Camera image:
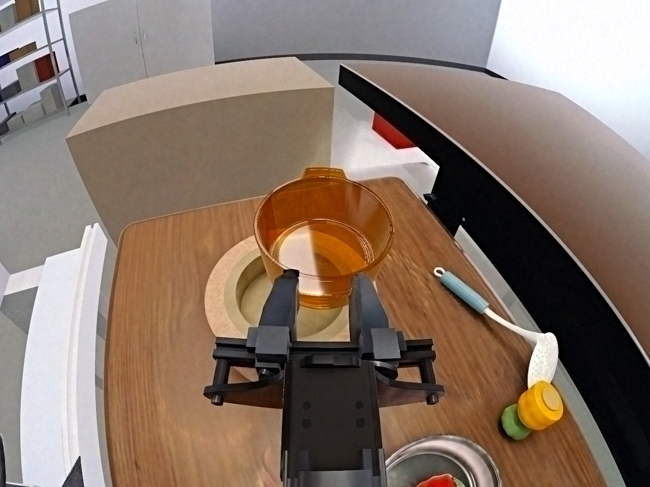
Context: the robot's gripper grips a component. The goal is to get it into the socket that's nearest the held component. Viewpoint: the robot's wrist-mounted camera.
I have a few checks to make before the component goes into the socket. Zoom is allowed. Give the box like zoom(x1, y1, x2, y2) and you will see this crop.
zoom(150, 140, 470, 460)
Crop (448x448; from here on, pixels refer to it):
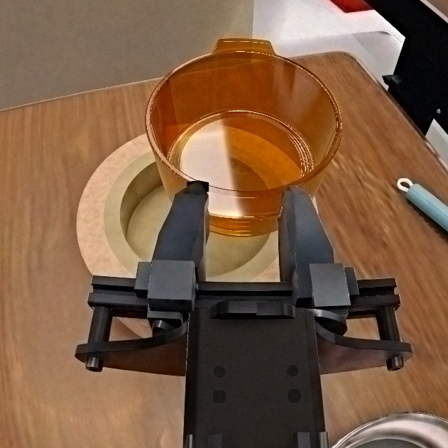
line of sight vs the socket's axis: 35 degrees
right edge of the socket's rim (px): (274, 209)
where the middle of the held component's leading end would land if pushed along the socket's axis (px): (238, 199)
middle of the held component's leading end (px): (240, 167)
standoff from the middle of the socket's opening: 27.1 mm
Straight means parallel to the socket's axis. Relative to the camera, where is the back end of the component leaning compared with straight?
Toward the camera
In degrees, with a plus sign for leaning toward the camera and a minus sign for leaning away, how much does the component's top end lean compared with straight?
+5°
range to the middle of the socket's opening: 22.9 cm
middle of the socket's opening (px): (196, 208)
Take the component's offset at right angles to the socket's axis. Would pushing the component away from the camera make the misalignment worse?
Yes
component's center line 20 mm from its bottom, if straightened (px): (242, 138)
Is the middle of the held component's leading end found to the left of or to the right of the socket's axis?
right
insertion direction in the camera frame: [-0.06, 0.69, 0.73]
